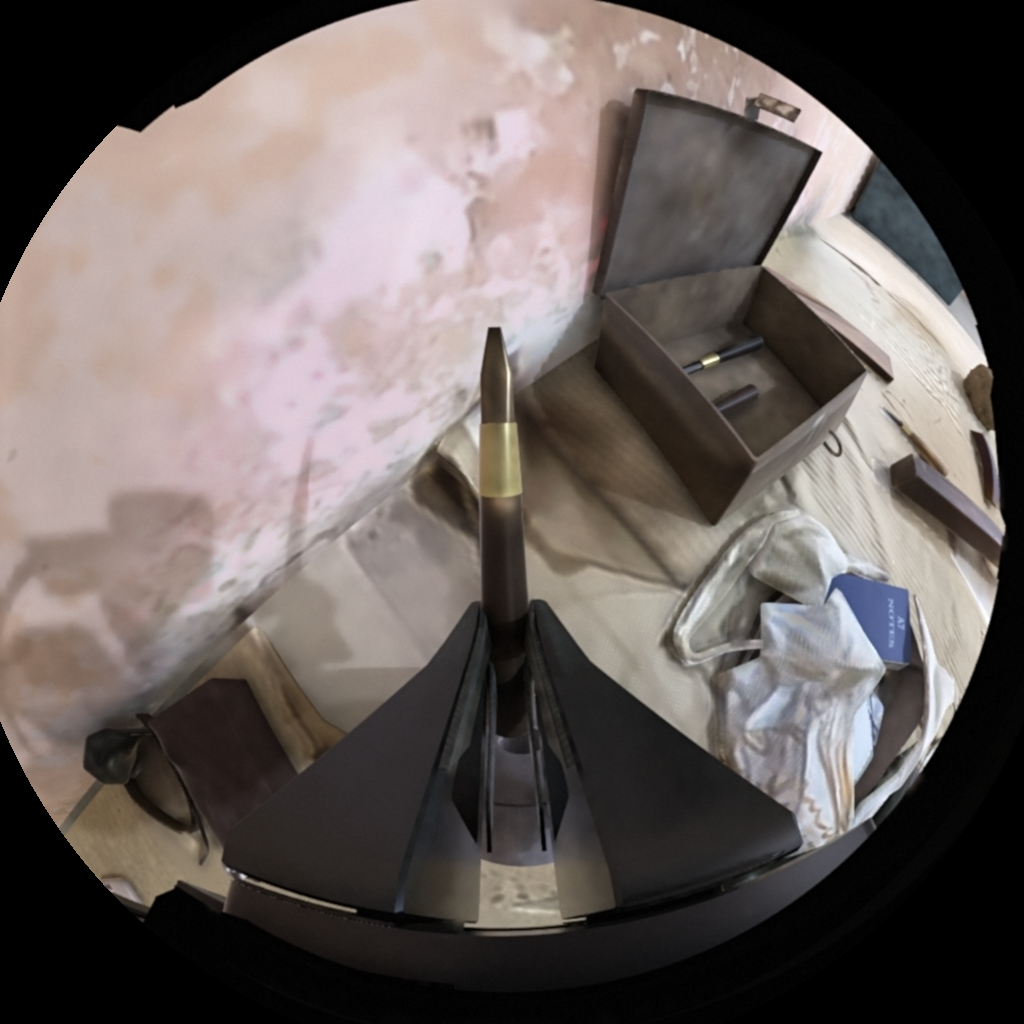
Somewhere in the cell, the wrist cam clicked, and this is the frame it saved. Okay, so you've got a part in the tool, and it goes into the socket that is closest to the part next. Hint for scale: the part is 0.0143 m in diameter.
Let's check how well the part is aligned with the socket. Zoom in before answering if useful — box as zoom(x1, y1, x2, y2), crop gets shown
zoom(320, 530, 620, 830)
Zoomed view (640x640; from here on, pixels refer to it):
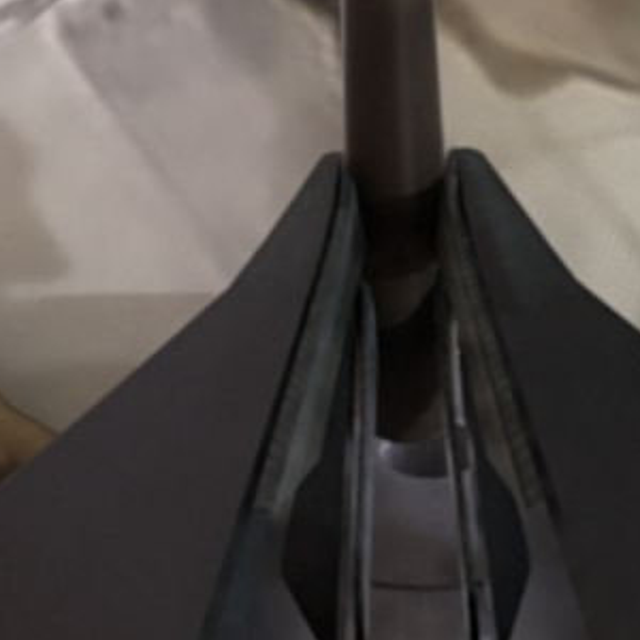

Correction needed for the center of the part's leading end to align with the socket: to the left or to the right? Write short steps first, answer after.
Leading end at [407, 413], socket at [431, 448]
Gap along the axis ≈ 8.3 mm
Pushed straight in, it lands at [409, 457]
Its miss has a component of 23.1 px to the left
Scale that way ≈ 6.81 px/mm
Offset = 23.1 / 6.81 = 3.4 mm
Final answer: Right

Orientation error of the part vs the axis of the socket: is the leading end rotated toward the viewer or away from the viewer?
Away

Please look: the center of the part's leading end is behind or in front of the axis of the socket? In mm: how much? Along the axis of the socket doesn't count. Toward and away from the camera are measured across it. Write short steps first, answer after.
Leading end at [407, 413], socket at [431, 448]
Gap along the axis ≈ 8.3 mm
Pushed straight in, it lands at [409, 457]
Its miss has a component of 9.0 px toward the viewer
Scale that way ≈ 3.89 px/mm
Offset = 9.0 / 3.89 = 2.3 mm
Final answer: In front, 2.3 mm

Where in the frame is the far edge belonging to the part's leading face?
[406, 380]

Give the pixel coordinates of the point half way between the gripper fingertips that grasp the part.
[396, 194]

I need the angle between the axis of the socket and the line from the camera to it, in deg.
53°
